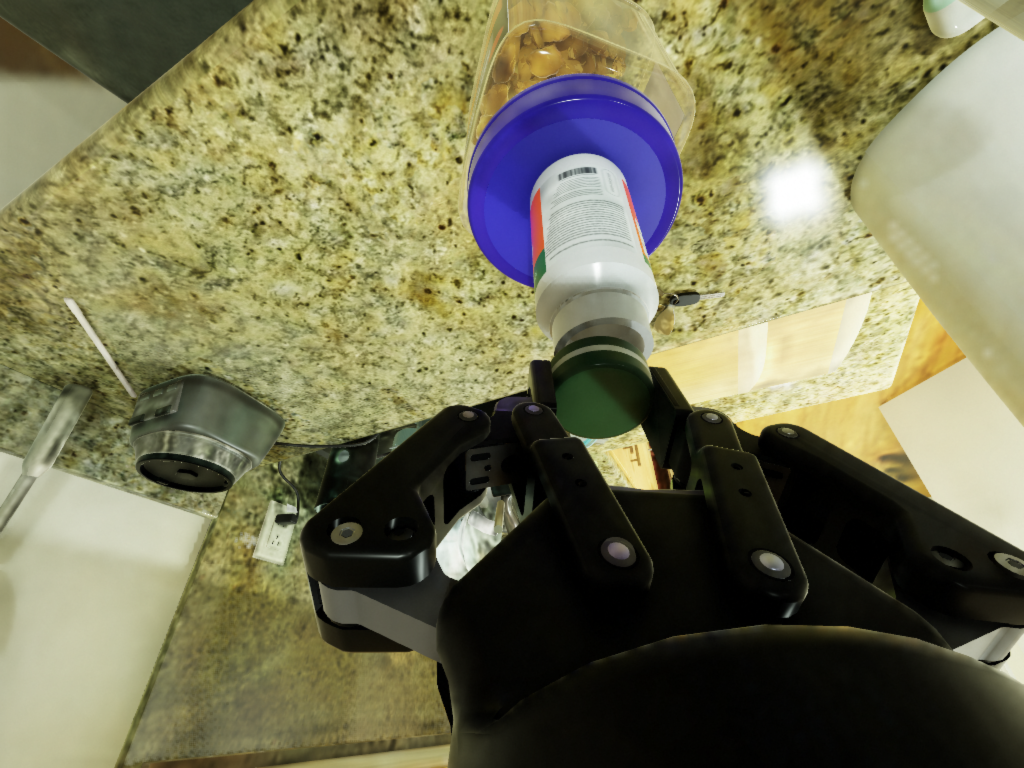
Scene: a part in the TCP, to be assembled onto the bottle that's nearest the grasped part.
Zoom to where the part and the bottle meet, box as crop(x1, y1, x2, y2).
crop(480, 240, 710, 470)
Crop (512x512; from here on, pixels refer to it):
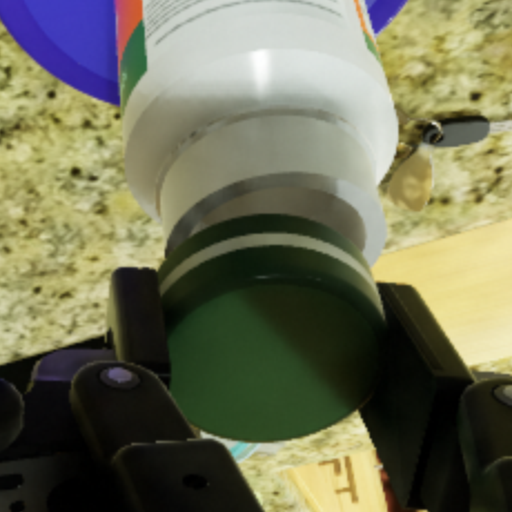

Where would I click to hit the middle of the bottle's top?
(274, 249)

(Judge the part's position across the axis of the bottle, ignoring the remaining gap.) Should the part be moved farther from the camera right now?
No

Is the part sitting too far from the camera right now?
Yes

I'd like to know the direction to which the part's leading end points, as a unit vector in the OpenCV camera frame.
[0.05, -0.66, 0.75]

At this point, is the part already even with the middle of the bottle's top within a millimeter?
no

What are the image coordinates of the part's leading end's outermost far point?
(272, 384)

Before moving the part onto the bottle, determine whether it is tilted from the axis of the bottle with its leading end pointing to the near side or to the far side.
far side

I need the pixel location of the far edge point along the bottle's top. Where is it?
(283, 312)

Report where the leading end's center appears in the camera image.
(259, 305)

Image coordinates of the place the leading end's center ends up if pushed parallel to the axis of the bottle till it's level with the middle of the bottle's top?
(253, 263)

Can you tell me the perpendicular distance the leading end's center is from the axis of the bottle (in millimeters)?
4.9 mm
